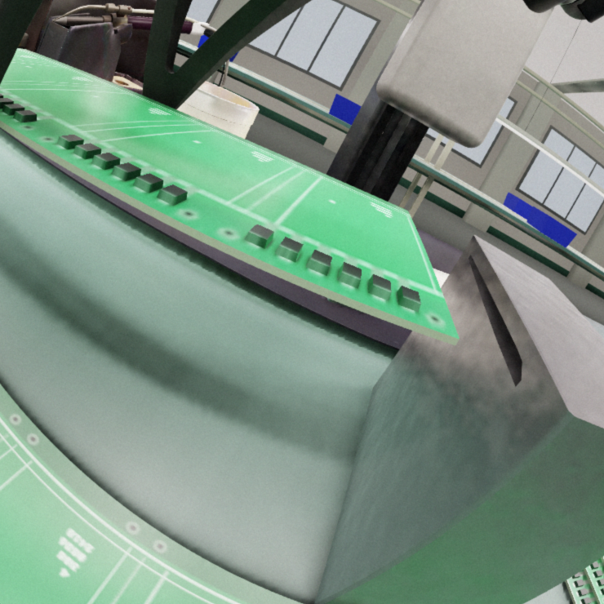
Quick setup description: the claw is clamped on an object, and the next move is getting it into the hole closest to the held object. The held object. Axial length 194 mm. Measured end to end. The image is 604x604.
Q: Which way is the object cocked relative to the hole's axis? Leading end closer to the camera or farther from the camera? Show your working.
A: If it were straight, the object would be seen about 83° from end-on
It's seen about 75° from end-on
Its back end leans 83 - 75 = 8° closer to the camera, so its leading end points farther from the camera
Final answer: farther
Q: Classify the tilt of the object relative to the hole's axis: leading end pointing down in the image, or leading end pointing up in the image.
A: up
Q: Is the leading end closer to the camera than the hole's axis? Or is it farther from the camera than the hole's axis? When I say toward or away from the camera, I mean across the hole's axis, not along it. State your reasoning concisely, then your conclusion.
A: Leading end at x=422, y=249, hole at x=485, y=297
Gap along the axis ≈ 22.0 mm
Pushed straight in, it lands at x=497, y=292
Its miss has a component of 8.2 px closer to the camera
Scale that way ≈ 1.26 px/mm
Offset = 8.2 / 1.26 = 6.5 mm
Final answer: closer
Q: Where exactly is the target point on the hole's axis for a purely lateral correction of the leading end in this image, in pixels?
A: x=414, y=257
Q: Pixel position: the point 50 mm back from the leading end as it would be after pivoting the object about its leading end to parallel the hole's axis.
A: x=249, y=151
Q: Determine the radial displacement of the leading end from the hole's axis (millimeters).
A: 7.1 mm
